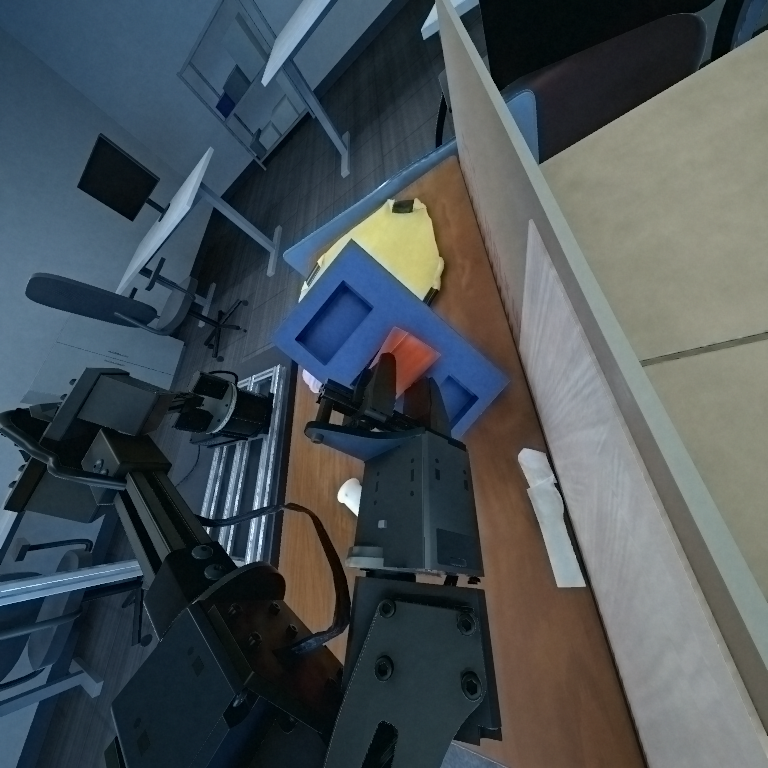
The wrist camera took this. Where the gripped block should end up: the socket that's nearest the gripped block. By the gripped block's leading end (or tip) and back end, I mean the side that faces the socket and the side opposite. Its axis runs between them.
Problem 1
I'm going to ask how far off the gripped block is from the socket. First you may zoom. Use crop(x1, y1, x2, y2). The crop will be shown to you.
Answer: crop(300, 300, 470, 470)
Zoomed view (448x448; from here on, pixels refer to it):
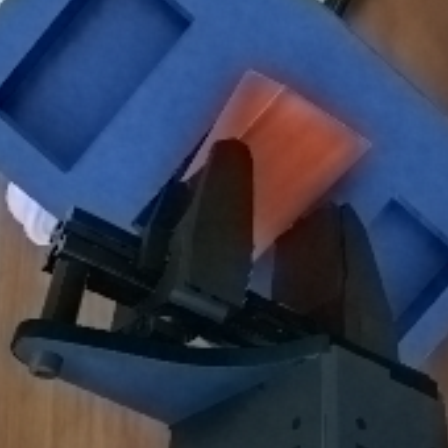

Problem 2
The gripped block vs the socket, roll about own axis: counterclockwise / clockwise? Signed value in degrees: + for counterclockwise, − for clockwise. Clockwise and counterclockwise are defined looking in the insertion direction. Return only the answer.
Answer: +10

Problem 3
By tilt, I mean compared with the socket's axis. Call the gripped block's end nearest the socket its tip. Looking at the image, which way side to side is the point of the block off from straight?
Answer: Left

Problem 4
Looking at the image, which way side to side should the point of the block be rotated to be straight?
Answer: Right

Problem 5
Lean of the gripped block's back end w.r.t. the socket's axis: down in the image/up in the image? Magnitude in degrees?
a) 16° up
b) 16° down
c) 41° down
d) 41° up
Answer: b

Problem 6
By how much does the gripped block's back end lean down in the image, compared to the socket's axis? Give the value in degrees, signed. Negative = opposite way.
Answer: +16

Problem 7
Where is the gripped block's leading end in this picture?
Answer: [234, 184]

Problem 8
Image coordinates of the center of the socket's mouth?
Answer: [232, 183]

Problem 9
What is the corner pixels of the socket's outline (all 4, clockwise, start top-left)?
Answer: [257, 71], [337, 140], [207, 292], [127, 226]

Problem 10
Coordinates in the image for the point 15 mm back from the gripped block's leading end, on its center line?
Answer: [251, 201]

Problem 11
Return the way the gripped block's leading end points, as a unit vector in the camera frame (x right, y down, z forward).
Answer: [-0.28, -0.36, 0.89]

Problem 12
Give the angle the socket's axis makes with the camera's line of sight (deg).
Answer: 2

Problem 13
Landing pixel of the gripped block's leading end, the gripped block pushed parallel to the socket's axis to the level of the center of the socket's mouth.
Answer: [233, 183]
